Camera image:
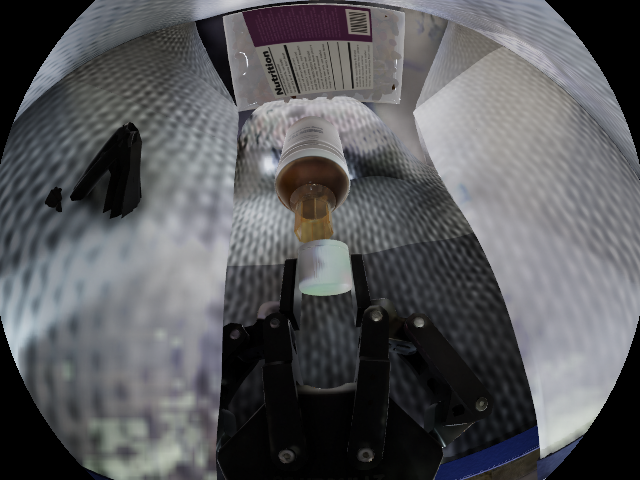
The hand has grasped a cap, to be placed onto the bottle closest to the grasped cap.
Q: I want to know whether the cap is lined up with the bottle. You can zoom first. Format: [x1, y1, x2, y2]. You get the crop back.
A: [270, 180, 400, 310]
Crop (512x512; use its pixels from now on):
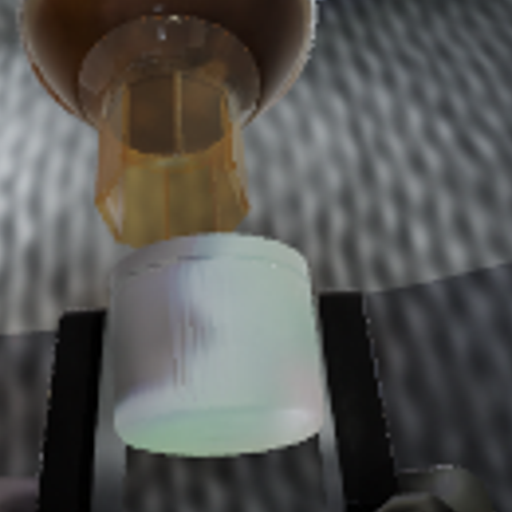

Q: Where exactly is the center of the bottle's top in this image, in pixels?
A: (172, 207)

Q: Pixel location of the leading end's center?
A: (208, 276)

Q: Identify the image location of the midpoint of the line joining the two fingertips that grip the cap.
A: (214, 336)

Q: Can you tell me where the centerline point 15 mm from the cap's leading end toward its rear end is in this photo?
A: (212, 371)

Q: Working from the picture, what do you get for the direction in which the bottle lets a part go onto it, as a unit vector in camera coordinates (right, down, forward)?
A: [-0.03, -0.73, 0.68]

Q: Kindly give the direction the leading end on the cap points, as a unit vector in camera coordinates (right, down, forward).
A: [-0.03, -0.90, 0.43]

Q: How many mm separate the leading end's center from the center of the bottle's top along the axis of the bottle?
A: 16.9 mm

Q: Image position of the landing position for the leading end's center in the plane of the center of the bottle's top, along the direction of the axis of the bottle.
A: (204, 198)

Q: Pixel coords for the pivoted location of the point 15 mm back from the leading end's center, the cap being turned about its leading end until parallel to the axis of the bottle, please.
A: (212, 357)

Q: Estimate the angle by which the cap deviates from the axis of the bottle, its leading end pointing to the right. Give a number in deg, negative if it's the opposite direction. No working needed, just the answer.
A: 0

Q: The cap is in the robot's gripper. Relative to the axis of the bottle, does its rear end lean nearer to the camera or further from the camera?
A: further

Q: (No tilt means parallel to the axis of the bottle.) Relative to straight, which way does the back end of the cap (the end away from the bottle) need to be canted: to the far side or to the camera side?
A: Camera side

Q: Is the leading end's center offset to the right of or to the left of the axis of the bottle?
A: right

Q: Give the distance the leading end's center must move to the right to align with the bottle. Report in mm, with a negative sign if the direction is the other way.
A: -5.4

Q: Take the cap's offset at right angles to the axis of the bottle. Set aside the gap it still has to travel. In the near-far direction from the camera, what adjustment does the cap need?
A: Move it farther from the camera.
